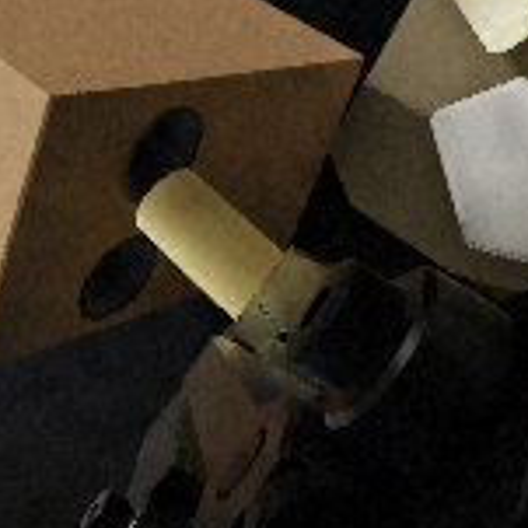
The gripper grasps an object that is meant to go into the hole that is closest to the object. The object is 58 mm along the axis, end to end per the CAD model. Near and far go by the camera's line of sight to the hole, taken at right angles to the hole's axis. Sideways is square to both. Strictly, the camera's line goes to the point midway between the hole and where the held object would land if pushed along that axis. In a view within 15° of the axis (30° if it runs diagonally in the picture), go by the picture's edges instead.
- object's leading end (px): [166, 199]
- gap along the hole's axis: 6.5 mm
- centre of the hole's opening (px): [162, 155]
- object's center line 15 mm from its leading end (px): [223, 252]
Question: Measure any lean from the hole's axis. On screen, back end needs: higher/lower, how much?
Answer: Higher, 6°
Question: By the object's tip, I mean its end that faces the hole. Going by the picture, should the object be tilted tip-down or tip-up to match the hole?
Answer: tip-down
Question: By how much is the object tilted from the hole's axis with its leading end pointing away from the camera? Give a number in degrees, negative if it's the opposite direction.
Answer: -4
